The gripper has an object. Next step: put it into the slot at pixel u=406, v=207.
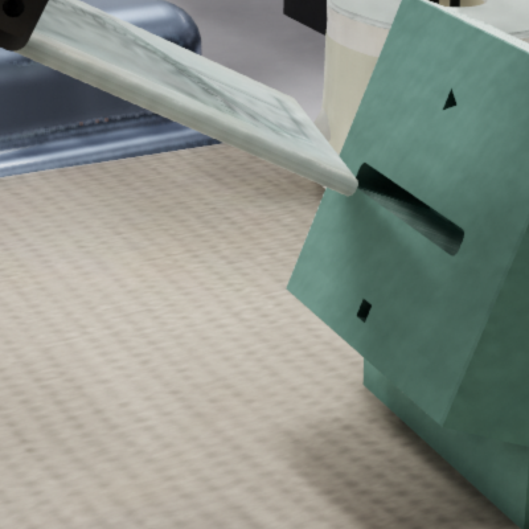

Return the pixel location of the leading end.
(323, 146)
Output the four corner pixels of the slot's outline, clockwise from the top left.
(362, 160), (466, 231), (455, 258), (352, 184)
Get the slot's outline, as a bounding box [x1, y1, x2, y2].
[352, 160, 466, 258]
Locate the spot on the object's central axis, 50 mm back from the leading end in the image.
(207, 94)
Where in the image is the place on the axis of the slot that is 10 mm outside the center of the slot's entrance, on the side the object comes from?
(384, 200)
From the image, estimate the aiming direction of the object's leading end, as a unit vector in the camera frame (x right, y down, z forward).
[0.79, 0.32, 0.52]
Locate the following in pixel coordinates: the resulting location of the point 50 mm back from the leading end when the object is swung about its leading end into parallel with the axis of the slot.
(204, 108)
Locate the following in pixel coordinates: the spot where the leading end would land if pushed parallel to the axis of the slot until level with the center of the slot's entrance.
(384, 166)
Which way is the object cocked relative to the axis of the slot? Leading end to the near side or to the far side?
Near side
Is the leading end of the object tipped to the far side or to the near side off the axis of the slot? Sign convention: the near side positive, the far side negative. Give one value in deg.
2
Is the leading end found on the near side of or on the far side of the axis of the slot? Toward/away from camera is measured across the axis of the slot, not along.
Far side
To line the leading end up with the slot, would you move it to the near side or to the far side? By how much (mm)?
Near side, 23.3 mm
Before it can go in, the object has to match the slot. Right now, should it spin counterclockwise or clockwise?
counterclockwise
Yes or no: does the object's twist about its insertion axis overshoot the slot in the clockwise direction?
Yes
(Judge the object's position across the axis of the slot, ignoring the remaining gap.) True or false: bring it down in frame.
True
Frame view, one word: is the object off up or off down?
up
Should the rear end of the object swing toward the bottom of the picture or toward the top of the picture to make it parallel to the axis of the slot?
Down
